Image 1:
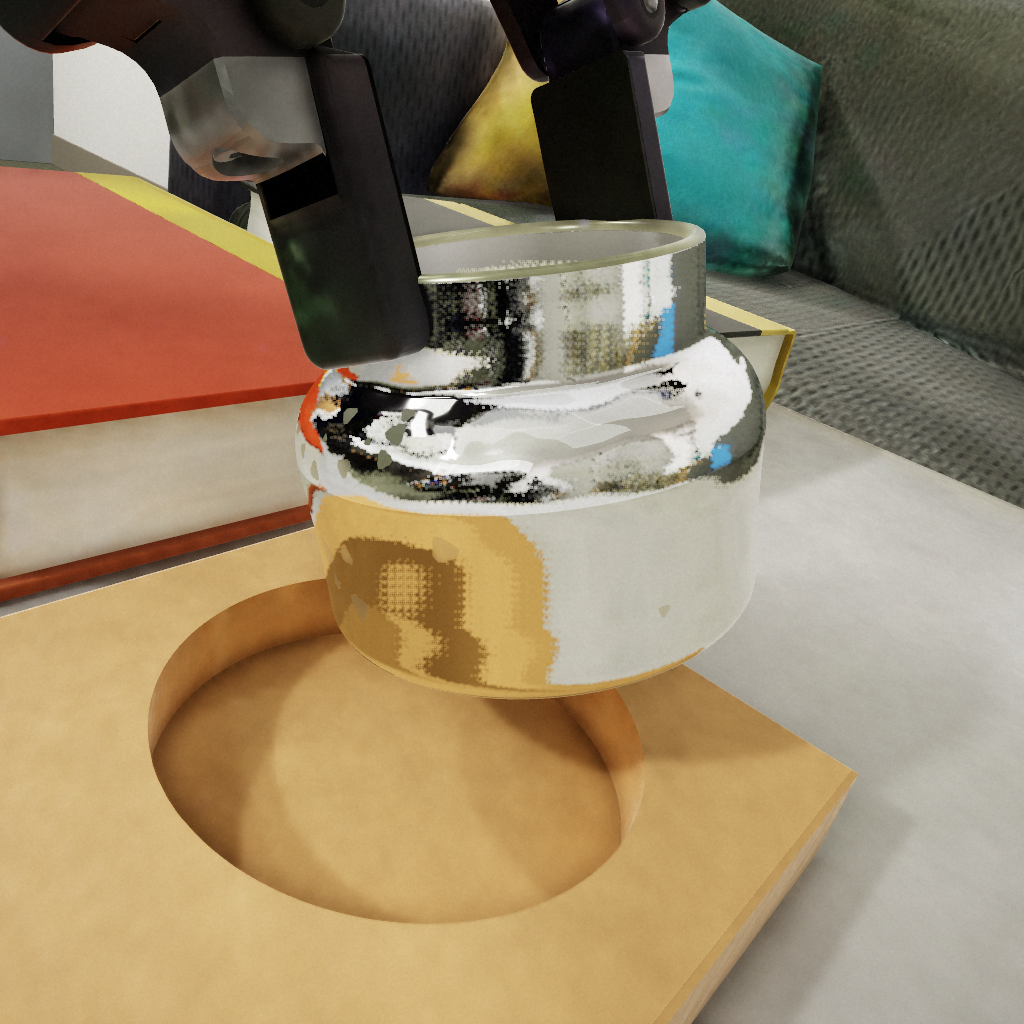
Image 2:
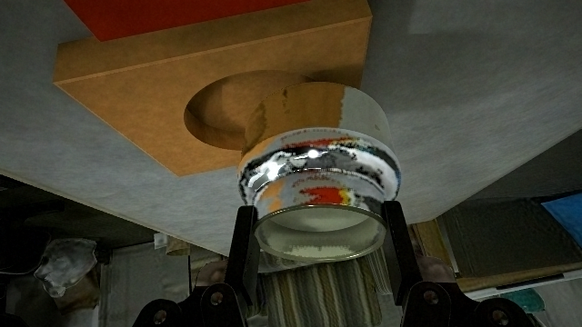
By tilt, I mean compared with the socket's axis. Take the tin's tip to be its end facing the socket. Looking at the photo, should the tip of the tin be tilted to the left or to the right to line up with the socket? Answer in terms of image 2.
To the left.

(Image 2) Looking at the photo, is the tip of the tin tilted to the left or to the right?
To the right.

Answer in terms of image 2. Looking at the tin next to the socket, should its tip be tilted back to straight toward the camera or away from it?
Its tip should be tilted back toward the camera.

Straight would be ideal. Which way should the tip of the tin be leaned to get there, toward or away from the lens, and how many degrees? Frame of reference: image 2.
Toward the lens, 15°

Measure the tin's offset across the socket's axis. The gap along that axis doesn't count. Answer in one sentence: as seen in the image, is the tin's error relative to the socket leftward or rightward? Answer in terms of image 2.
Its error is rightward.

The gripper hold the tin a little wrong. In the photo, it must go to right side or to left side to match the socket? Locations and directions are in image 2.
Left side

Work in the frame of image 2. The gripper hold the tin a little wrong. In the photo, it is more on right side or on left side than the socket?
Right side
